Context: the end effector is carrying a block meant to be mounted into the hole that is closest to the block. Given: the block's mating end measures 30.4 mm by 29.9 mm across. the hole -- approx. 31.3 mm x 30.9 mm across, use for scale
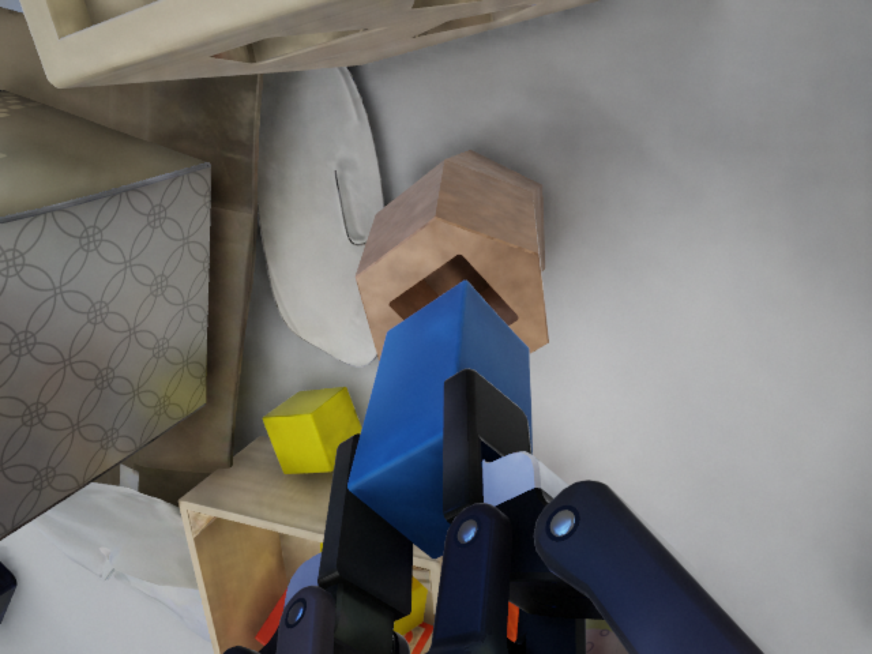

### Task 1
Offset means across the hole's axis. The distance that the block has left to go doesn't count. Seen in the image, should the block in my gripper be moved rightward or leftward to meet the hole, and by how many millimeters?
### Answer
Leftward, 2 mm
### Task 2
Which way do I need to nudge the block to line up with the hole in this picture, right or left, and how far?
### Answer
Left, 2 mm
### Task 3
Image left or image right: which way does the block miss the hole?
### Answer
Image right
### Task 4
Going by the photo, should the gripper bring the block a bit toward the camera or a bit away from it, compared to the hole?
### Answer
A bit away from the camera, 9 mm.
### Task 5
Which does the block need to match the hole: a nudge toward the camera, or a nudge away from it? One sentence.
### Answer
It needs a nudge away from the camera.
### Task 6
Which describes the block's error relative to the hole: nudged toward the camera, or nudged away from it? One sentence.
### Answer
It's nudged toward the camera.
